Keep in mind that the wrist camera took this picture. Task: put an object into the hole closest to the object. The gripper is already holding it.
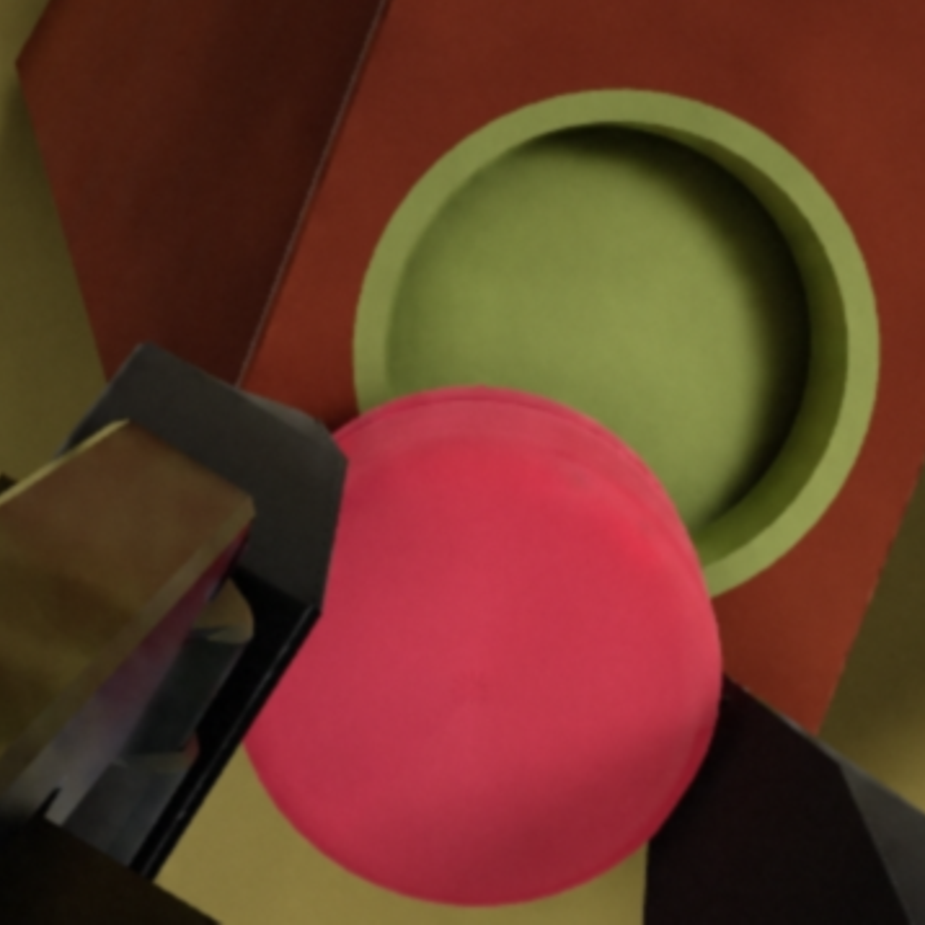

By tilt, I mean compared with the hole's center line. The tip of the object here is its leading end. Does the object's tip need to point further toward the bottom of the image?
Yes

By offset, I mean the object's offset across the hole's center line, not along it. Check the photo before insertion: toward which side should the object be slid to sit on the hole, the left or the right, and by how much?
The right, 11.6 mm

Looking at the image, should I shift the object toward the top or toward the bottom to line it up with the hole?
Shift it toward the top of the image.

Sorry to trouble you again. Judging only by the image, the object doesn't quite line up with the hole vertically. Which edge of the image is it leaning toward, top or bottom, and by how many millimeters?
Bottom, 17.0 mm

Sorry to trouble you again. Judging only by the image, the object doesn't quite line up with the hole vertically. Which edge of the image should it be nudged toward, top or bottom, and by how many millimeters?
Top, 17.0 mm

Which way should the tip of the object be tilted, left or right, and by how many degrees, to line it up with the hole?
Left, 6 degrees

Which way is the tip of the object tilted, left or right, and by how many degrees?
Right, 6 degrees
